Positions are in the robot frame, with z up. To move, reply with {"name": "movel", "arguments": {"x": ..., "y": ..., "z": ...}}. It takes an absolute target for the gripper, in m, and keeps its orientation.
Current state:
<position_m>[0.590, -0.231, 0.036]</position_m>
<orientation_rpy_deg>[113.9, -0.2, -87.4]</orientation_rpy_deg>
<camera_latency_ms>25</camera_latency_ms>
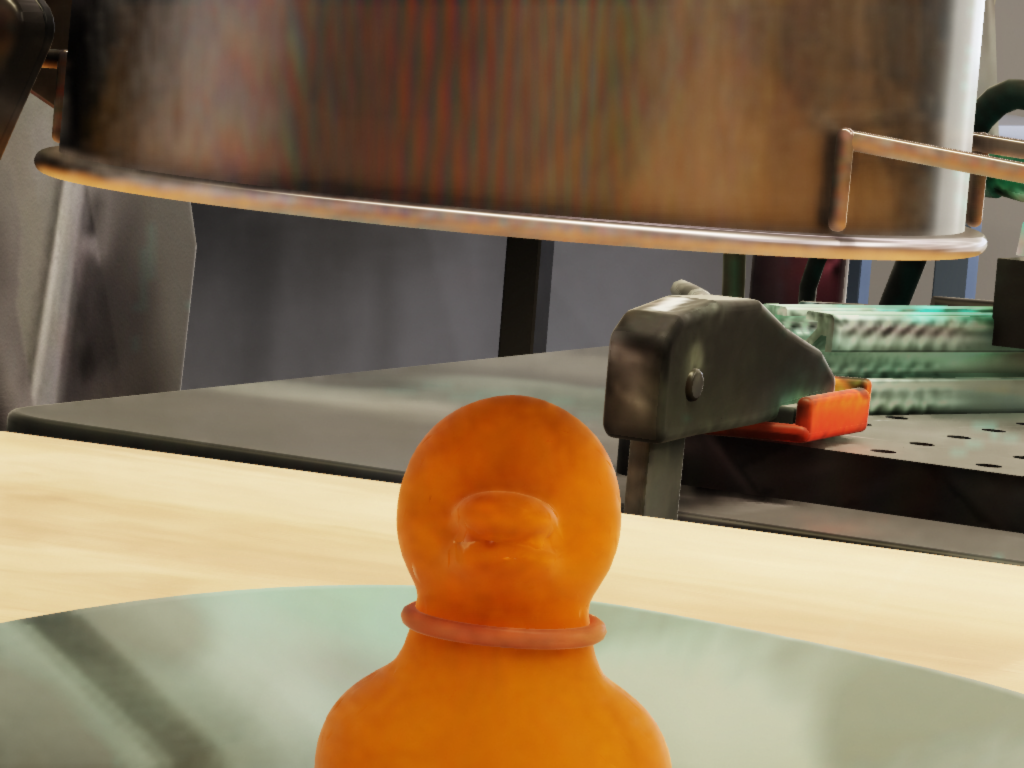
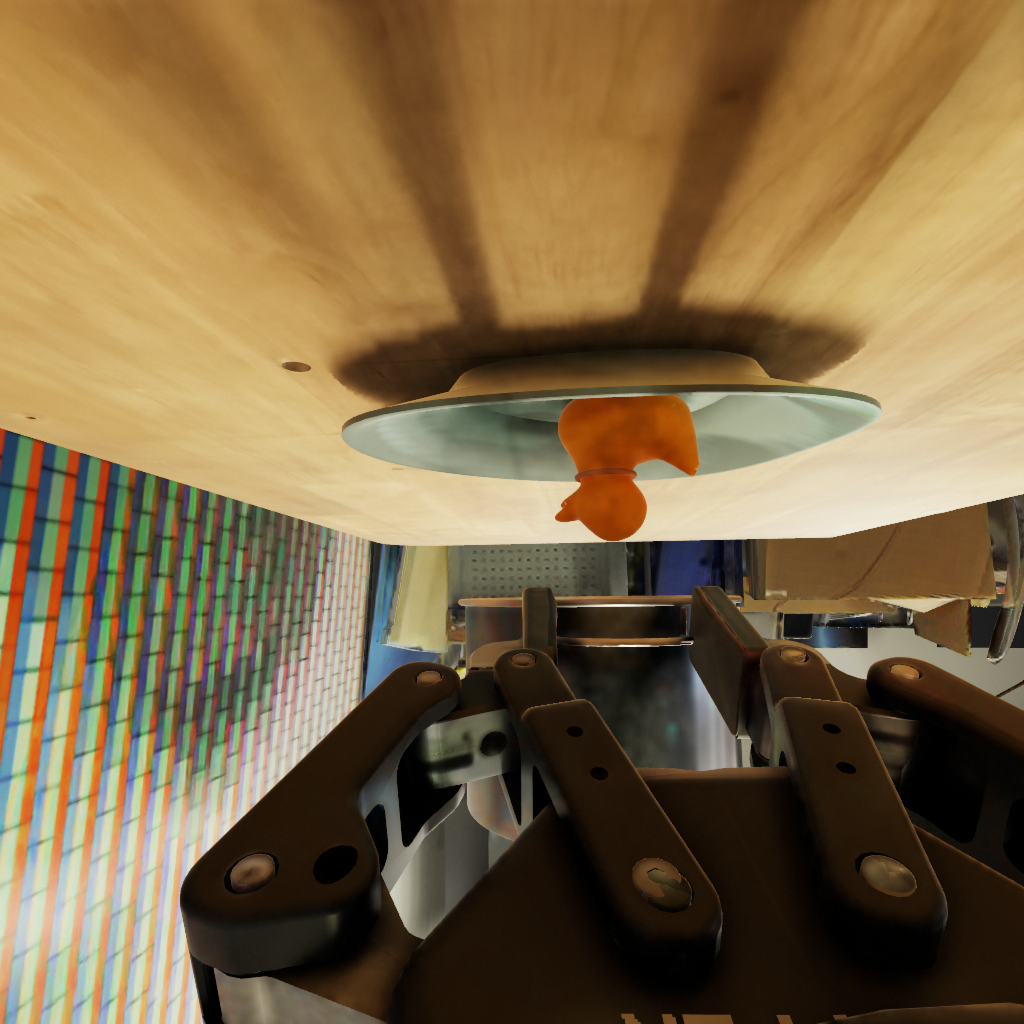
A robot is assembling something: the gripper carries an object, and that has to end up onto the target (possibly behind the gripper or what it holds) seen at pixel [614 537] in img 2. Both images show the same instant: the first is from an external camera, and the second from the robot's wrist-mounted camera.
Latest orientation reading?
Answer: [113.9, -0.2, -87.4]
